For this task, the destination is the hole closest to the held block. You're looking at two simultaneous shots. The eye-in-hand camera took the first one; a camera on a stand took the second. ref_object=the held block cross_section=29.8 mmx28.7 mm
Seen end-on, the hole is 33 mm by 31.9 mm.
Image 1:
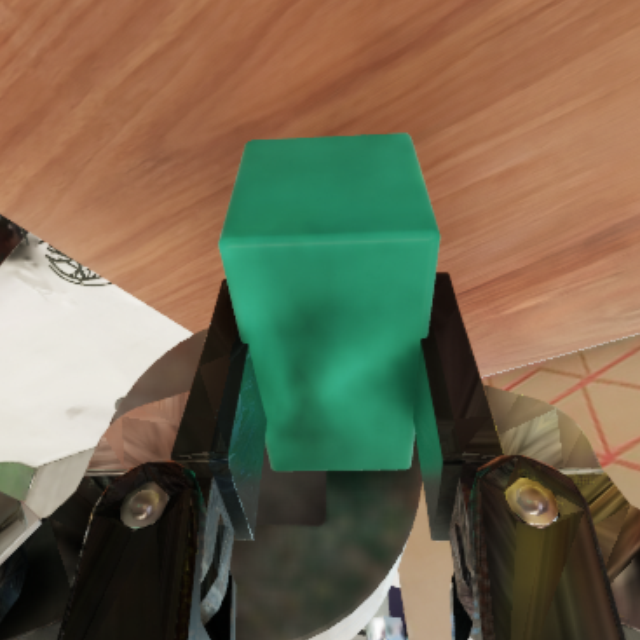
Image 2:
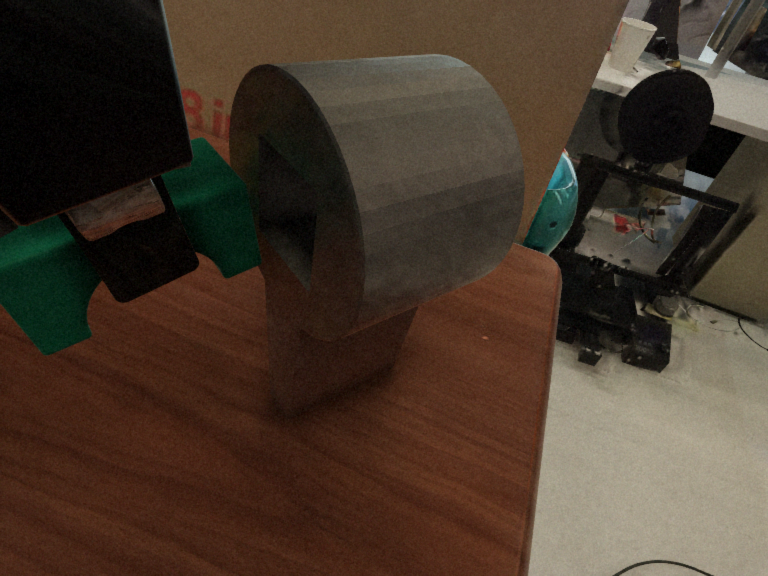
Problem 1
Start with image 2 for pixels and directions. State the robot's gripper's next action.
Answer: Swing the held block's tail end 7° up in the image and 5° toward the camera, pivoting on its leading end. Move the held block 7 mm down in the image and 19 mm toward the camera. Then guide it straight in.
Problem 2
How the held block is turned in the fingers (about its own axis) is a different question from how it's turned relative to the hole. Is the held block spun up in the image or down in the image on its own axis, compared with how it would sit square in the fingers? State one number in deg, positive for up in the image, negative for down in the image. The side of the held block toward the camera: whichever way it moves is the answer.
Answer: 1
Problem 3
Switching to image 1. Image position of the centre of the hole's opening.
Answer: (257, 445)
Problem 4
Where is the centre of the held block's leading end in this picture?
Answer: (339, 409)
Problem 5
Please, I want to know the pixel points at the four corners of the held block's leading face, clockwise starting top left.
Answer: (280, 358), (395, 355), (411, 472), (270, 474)
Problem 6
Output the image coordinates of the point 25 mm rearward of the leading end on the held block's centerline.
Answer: (335, 335)
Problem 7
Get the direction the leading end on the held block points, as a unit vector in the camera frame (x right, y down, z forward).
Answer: [0.06, 0.77, 0.64]
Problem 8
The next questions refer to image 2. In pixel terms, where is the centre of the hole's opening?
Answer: (284, 214)
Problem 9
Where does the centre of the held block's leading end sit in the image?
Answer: (234, 201)
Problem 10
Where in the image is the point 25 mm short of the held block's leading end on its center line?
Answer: (149, 231)
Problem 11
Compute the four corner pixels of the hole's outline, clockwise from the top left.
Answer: (258, 131), (318, 193), (309, 293), (259, 229)
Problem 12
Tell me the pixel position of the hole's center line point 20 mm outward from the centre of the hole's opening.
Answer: (213, 231)
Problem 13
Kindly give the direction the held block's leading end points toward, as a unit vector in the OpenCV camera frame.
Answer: [0.80, -0.41, 0.43]
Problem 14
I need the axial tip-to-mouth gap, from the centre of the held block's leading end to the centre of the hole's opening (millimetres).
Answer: 6
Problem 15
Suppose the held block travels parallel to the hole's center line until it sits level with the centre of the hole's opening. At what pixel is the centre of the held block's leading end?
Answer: (254, 197)
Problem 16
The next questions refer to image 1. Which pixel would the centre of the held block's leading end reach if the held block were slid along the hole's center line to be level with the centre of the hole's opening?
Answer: (339, 420)
